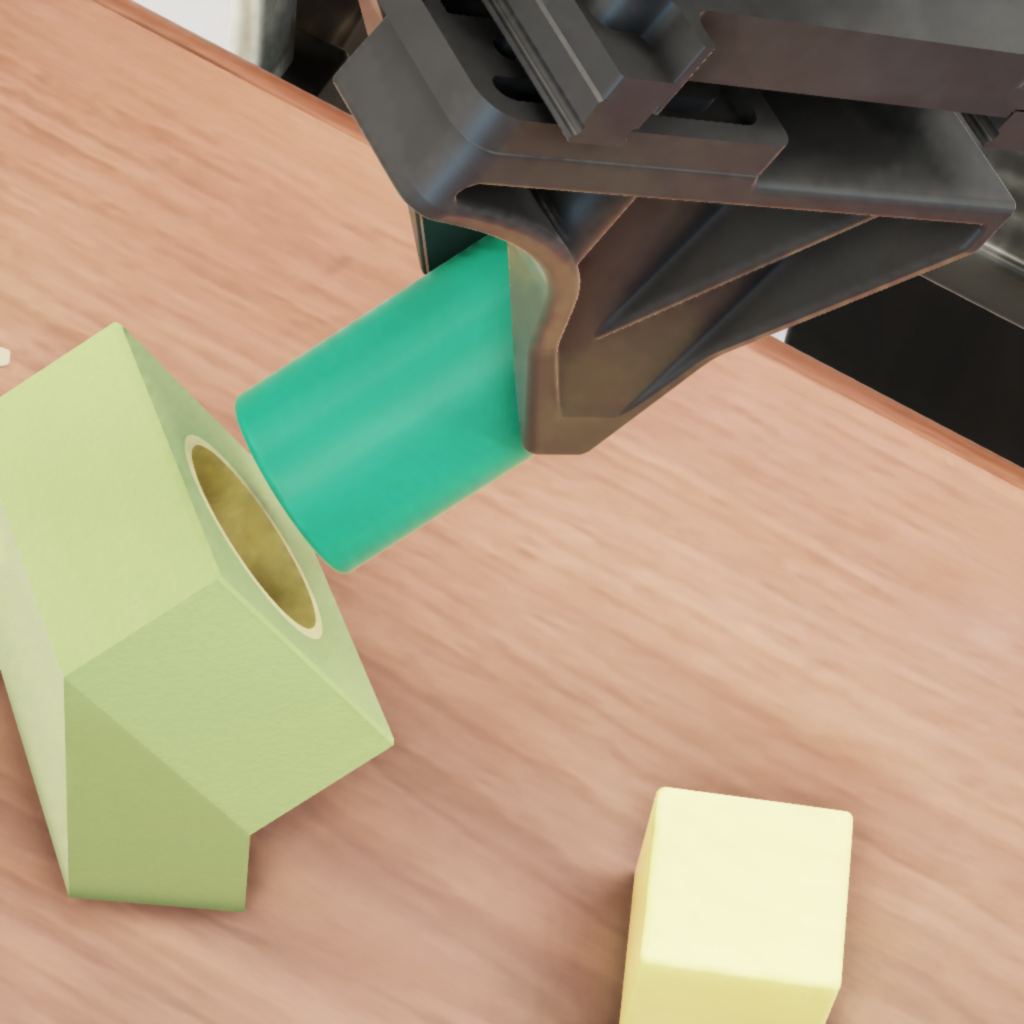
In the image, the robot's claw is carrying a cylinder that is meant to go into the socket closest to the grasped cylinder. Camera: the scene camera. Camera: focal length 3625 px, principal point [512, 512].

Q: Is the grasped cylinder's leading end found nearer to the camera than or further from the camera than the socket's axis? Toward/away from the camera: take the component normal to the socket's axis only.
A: Further
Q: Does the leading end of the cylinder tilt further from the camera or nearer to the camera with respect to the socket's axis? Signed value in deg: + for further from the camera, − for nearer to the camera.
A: -1
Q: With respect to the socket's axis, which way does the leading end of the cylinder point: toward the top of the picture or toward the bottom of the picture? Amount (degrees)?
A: 1° up
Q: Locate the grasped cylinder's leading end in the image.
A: [289, 487]
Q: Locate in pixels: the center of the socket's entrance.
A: [254, 536]
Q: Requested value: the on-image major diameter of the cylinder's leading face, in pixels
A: 209
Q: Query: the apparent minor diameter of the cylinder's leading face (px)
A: 35
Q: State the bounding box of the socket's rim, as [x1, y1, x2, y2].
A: [191, 445, 315, 628]
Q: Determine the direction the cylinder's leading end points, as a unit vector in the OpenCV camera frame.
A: [-0.85, 0.52, 0.12]
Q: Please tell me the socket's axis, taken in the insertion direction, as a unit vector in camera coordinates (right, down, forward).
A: [-0.84, 0.53, 0.14]
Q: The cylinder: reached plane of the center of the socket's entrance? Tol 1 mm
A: No
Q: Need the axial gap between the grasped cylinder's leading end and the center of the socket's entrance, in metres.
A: 0.0077
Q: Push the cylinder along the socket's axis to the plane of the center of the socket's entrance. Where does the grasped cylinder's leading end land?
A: [244, 515]
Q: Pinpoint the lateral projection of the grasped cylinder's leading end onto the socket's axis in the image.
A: [299, 507]
